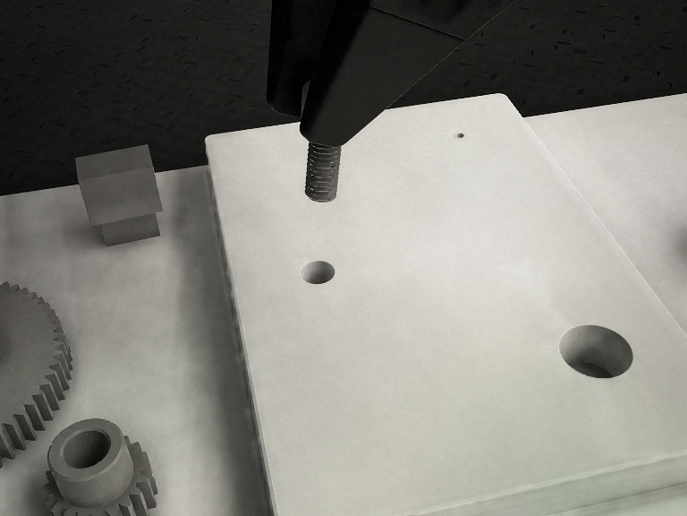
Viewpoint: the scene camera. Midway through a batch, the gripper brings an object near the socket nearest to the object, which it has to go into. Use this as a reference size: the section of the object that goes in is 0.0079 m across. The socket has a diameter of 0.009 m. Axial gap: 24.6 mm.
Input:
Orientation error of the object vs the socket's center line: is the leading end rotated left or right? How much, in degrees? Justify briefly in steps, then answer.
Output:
Leading end at [320, 194]
10 mm back along its center line: [323, 159]
If it were straight, that would be at [318, 160]
The difference has a component of 5.2 px right
At about 4.18 px/mm, that's 5.2 / 4.18 = 1.2 mm
Its top leans asin(1.2 / 10) = 7° that way, so its leading end points left
=> left, 7 degrees

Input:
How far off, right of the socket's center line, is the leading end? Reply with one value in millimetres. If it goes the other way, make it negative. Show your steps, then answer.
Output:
Leading end at [320, 194], socket at [317, 271]
Gap along the axis ≈ 24.6 mm
Pushed straight in, it lands at [324, 268]
Its miss has a component of 7.4 px right
Scale that way ≈ 3.75 px/mm
Offset = 7.4 / 3.75 = 2.0 mm
=> 2.0

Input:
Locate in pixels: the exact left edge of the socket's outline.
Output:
[300, 273]

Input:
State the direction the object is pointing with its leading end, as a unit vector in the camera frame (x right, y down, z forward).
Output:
[-0.09, 0.80, 0.59]

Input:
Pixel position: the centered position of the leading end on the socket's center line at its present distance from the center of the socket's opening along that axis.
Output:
[312, 197]
